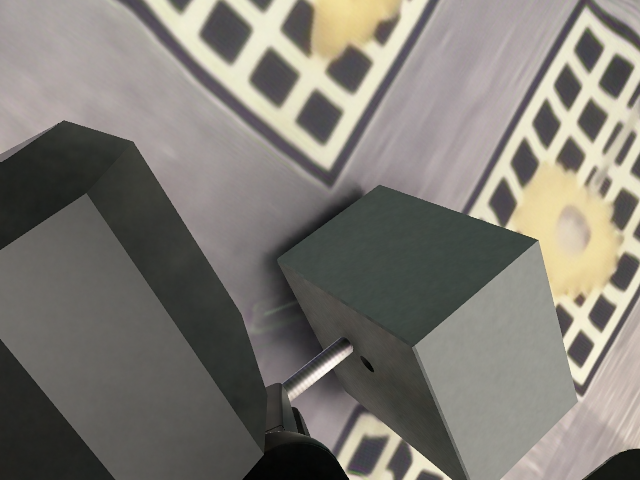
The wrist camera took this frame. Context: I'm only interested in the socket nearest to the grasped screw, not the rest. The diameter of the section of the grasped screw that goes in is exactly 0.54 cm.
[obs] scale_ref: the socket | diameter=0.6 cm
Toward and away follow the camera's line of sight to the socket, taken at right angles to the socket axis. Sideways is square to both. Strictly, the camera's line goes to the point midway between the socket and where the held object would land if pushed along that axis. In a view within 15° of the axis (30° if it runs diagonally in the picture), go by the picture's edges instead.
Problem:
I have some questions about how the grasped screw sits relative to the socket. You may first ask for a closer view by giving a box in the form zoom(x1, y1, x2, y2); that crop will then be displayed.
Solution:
zoom(270, 260, 420, 410)
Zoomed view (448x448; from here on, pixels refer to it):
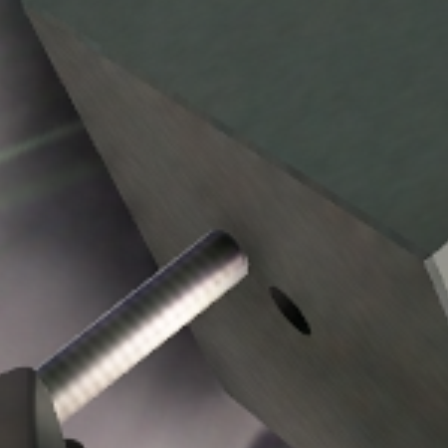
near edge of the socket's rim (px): (296, 306)
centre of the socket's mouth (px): (290, 310)
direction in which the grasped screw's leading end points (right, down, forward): [0.77, -0.56, 0.30]

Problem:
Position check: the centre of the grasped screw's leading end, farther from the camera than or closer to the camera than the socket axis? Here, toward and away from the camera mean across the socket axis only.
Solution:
closer

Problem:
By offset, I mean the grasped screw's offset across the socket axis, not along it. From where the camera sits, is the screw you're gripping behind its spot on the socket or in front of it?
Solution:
In front
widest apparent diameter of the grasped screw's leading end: 56 px
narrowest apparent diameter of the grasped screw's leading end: 14 px
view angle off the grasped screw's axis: 76°
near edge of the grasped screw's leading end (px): (239, 242)
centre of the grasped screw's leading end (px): (234, 247)
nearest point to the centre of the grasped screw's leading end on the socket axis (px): (279, 319)
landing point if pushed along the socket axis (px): (245, 238)
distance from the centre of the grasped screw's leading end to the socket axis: 9.1 mm
